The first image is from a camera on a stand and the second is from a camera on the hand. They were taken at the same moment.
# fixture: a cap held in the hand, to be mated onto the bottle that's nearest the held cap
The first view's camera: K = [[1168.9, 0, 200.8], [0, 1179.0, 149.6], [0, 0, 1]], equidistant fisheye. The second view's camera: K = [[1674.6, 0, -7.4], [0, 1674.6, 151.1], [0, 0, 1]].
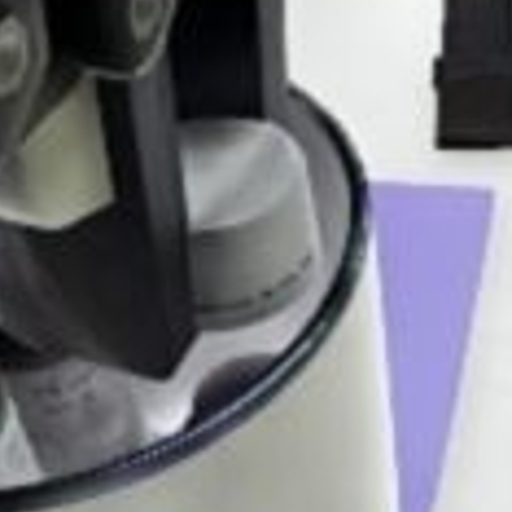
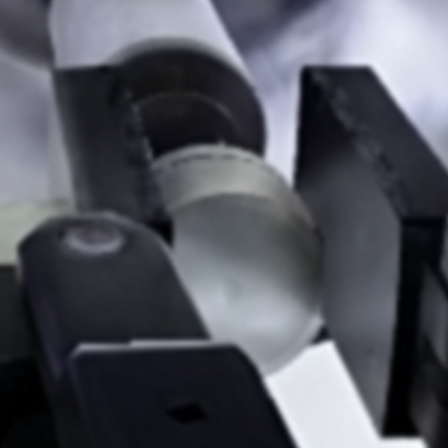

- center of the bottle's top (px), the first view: (255, 399)
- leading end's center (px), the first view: (224, 268)
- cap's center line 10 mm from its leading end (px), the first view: (208, 195)
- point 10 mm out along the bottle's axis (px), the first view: (243, 343)
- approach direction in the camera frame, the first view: [0.17, 0.80, 0.58]
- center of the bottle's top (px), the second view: (180, 168)
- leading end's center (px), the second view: (203, 241)
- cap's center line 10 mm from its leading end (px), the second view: (221, 279)
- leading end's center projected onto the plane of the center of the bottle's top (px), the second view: (178, 166)
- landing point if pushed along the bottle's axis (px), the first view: (252, 400)
